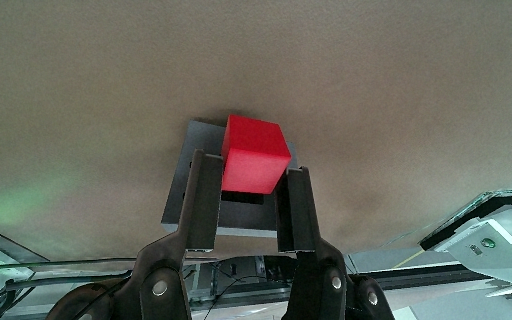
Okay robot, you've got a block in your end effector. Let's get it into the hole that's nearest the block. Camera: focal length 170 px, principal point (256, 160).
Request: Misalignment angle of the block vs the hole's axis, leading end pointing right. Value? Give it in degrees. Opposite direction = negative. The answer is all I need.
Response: 1

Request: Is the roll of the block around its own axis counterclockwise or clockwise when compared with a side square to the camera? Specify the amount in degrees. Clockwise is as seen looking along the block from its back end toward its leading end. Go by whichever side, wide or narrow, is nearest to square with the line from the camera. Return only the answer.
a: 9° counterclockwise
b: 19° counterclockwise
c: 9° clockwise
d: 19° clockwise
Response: b

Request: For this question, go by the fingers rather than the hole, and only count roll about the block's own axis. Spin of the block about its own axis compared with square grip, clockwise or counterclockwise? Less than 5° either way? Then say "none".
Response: none

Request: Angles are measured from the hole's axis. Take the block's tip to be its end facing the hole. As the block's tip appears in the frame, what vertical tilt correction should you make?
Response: Tip tilted up

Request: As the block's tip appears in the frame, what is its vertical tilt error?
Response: Tip tilted down

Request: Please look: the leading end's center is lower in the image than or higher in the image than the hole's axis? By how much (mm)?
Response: 0.4 mm lower
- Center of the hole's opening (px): (240, 178)
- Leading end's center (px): (244, 173)
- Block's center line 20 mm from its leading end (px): (251, 152)
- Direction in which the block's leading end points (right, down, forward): [-0.29, 0.72, 0.64]
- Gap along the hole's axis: 10.7 mm
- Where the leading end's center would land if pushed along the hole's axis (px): (240, 178)
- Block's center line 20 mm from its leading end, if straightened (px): (252, 159)
